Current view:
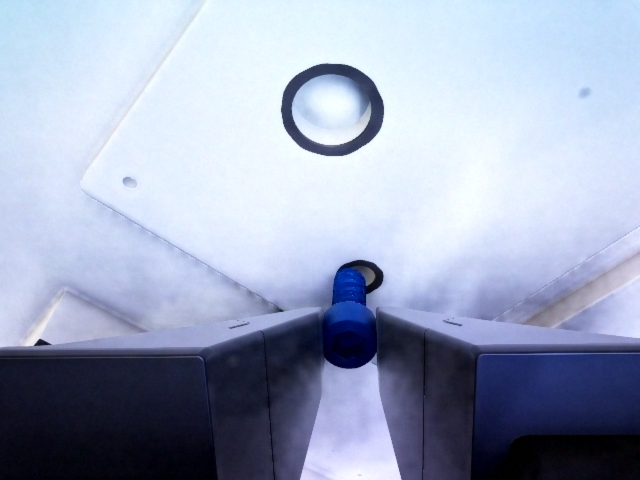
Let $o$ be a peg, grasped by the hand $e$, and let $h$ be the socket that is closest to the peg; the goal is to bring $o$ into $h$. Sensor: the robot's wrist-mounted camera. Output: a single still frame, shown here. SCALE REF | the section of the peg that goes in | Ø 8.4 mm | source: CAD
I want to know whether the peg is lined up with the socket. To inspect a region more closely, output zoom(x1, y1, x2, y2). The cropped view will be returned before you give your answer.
zoom(240, 210, 440, 410)
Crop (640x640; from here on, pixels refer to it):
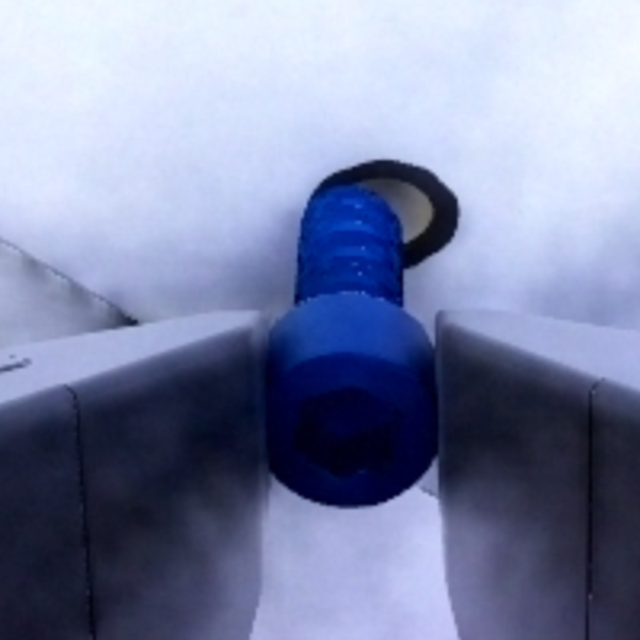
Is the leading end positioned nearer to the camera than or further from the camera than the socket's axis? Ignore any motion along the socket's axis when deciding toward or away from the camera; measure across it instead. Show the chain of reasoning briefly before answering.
Leading end at (350, 229), socket at (381, 217)
Gap along the axis ≈ 3.8 mm
Pushed straight in, it lands at (350, 197)
Its miss has a component of 20.5 px nearer to the camera
Scale that way ≈ 8.8 px/mm
Offset = 20.5 / 8.8 = 2.3 mm
=> Nearer
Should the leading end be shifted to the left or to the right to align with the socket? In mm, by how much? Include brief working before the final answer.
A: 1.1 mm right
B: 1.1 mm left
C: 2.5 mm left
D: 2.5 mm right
Leading end at (350, 229), socket at (381, 217)
Gap along the axis ≈ 3.8 mm
Pushed straight in, it lands at (350, 197)
Its miss has a component of 30.1 px to the left
Scale that way ≈ 12.06 px/mm
Offset = 30.1 / 12.06 = 2.5 mm
=> D
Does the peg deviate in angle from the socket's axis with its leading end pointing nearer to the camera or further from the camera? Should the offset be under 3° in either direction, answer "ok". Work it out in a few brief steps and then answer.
If it were straight, the peg would be seen about 44° from end-on
It's seen about 27° from end-on
Its rear end leans 44 - 27 = 17° nearer to the camera, so its leading end points further from the camera
=> Further
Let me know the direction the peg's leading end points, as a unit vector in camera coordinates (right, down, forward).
[0.04, -0.40, 0.92]
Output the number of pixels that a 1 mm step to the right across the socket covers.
12.0
